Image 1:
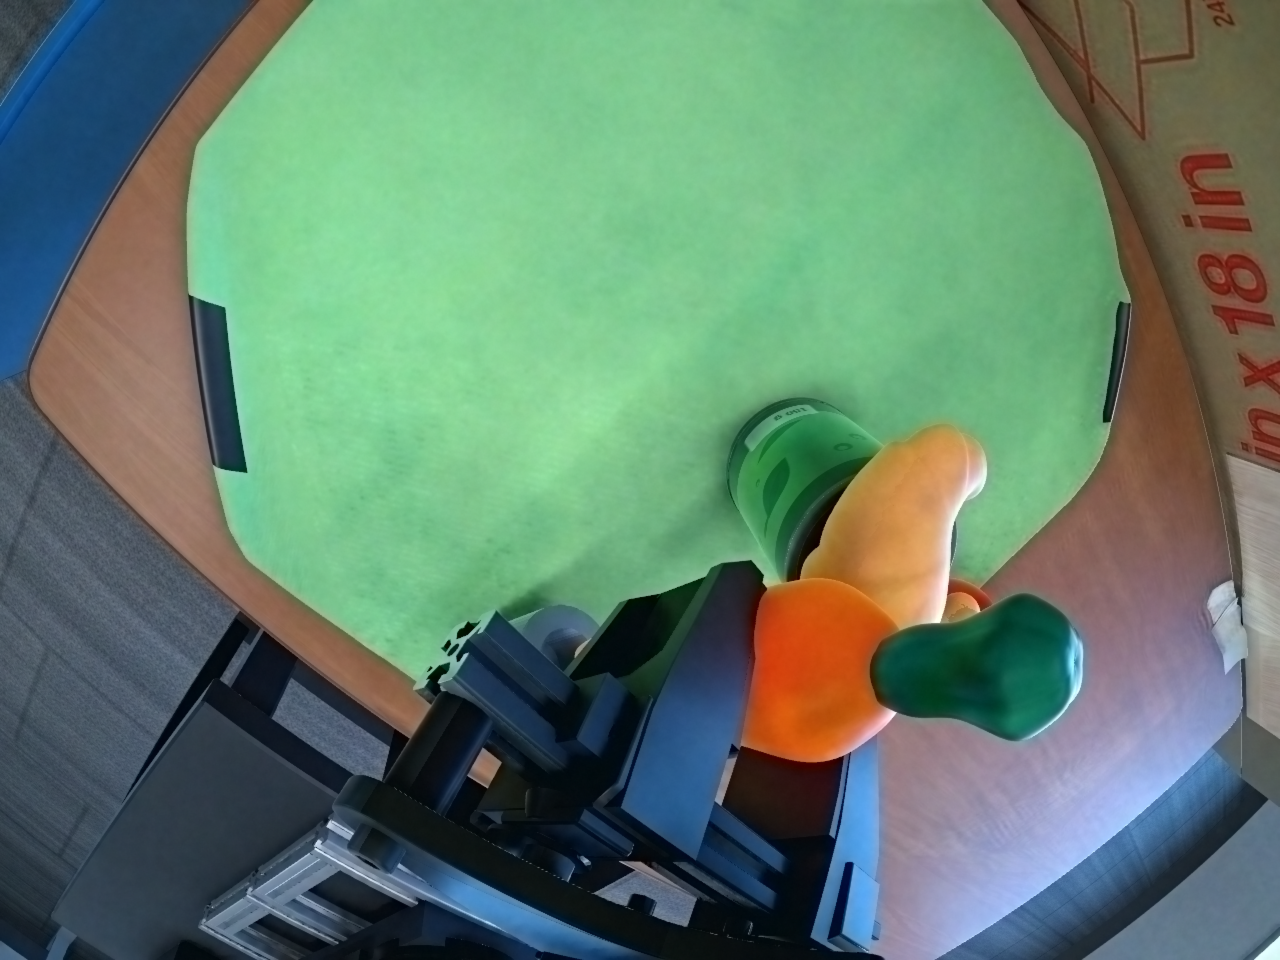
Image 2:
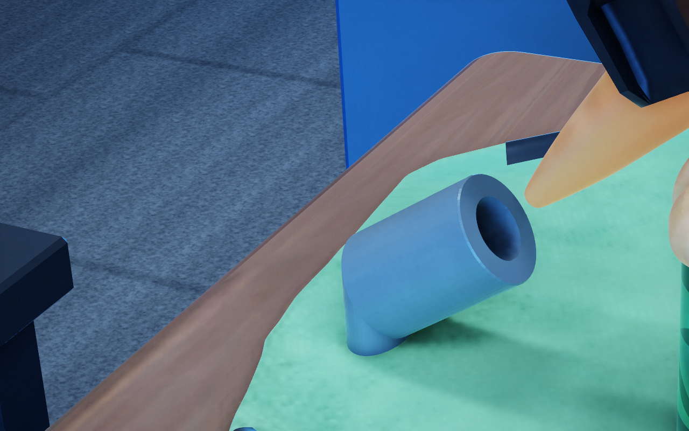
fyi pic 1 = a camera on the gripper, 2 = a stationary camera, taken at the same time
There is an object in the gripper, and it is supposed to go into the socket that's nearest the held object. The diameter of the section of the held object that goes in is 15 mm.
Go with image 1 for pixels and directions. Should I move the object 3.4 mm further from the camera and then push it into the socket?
Not yet. Tilt the object's back end 8° toward the top of the picture and 10° further from the camera, pivoting on its leading end. Then make that move, and slide it straight in.
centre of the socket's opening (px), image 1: (568, 659)
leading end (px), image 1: (583, 656)
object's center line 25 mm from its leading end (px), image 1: (634, 658)
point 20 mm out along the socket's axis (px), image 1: (613, 647)
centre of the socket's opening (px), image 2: (498, 228)
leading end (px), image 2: (530, 200)
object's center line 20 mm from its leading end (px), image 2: (581, 156)
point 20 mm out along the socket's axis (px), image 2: (558, 200)
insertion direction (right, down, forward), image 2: [-0.72, 0.37, 0.59]
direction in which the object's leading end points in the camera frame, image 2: [-0.59, 0.55, 0.59]
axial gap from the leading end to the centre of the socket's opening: 11.4 mm
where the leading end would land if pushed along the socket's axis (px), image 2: (496, 216)
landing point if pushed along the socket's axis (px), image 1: (558, 662)
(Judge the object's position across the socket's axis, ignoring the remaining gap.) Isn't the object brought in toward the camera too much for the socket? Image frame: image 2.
No
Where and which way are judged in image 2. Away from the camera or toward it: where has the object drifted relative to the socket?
Away from it
